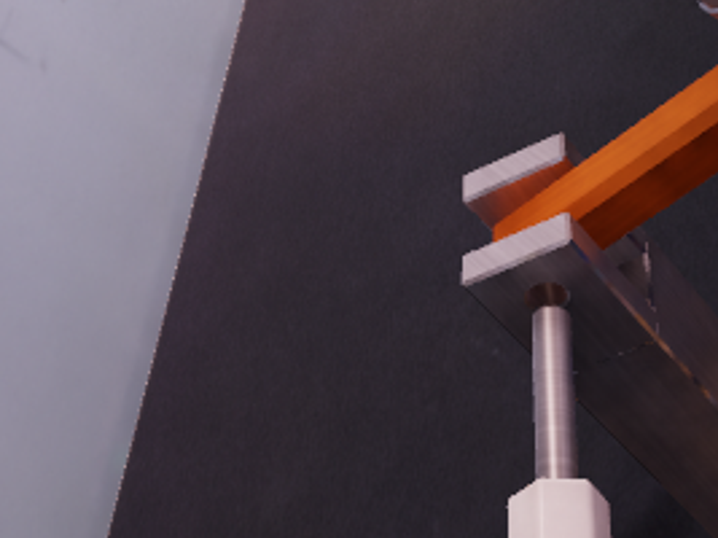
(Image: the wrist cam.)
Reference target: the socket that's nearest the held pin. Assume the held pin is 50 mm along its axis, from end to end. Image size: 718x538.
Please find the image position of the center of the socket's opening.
(547, 296)

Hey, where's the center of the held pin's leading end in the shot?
(551, 312)

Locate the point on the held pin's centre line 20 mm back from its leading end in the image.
(555, 440)

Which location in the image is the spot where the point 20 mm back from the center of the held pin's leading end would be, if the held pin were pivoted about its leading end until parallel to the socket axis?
(556, 433)

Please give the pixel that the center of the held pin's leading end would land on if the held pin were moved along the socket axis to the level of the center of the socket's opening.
(550, 294)

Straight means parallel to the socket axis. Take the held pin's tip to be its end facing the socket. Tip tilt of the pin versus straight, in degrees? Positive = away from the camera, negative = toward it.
-5°

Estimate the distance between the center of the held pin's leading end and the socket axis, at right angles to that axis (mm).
0.7
